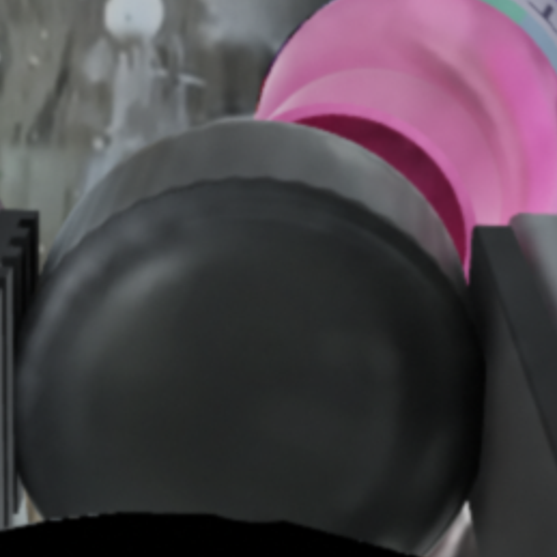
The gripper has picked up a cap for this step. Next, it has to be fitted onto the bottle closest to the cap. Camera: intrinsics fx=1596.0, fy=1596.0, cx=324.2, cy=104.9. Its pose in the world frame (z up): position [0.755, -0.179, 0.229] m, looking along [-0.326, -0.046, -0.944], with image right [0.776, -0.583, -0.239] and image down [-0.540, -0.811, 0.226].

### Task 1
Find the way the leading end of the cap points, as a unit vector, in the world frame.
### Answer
[-0.20, 0.16, -0.97]
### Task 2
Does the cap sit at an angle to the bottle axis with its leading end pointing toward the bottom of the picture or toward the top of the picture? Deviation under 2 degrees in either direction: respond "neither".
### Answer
neither
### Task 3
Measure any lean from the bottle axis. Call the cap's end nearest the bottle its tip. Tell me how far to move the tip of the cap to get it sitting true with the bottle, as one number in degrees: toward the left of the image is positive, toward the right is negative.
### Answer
-15°
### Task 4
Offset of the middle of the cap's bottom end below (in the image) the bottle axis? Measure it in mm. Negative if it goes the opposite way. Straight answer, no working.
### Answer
-2.3
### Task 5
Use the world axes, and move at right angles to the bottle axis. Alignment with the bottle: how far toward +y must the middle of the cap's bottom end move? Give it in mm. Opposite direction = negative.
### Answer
-1.7
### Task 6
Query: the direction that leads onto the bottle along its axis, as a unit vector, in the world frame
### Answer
[0.00, 0.00, -1.00]
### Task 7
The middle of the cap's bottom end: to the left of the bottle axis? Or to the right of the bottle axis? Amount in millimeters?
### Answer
Right, 0.1 mm
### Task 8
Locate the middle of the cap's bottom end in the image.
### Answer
(254, 327)
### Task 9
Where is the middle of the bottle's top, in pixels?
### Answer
(341, 237)
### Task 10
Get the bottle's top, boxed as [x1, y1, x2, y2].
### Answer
[207, 100, 480, 368]
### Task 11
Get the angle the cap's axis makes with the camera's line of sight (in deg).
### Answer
22 degrees
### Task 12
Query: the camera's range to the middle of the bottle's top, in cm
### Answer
16.2 cm
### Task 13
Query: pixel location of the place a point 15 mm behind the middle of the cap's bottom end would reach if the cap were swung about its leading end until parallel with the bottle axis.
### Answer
(196, 401)
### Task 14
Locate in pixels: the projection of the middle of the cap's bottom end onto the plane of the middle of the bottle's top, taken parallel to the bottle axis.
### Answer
(342, 215)
